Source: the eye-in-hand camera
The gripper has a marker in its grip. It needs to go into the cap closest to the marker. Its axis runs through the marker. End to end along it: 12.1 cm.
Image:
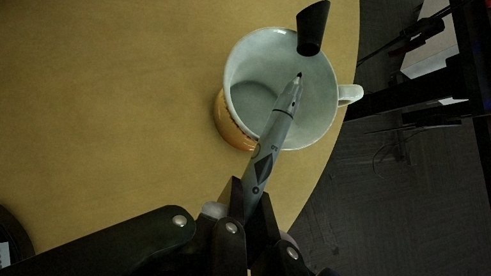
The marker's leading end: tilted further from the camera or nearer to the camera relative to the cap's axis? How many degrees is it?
6.9° further
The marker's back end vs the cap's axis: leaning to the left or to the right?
left
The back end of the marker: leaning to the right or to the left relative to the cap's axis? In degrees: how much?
9.5° left
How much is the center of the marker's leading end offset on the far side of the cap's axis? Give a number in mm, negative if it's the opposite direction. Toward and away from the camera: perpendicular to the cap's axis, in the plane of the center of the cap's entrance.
1.5
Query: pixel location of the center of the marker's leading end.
[301, 71]
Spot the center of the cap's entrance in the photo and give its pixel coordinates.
[308, 49]
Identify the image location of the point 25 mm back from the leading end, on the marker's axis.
[288, 101]
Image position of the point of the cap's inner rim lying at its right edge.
[318, 50]
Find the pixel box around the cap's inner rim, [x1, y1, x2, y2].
[298, 42, 318, 56]
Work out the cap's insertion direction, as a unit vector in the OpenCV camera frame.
[0.24, -0.96, 0.14]
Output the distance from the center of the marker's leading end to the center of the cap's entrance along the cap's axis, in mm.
16.3
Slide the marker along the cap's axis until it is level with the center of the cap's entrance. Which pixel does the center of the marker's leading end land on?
[305, 51]
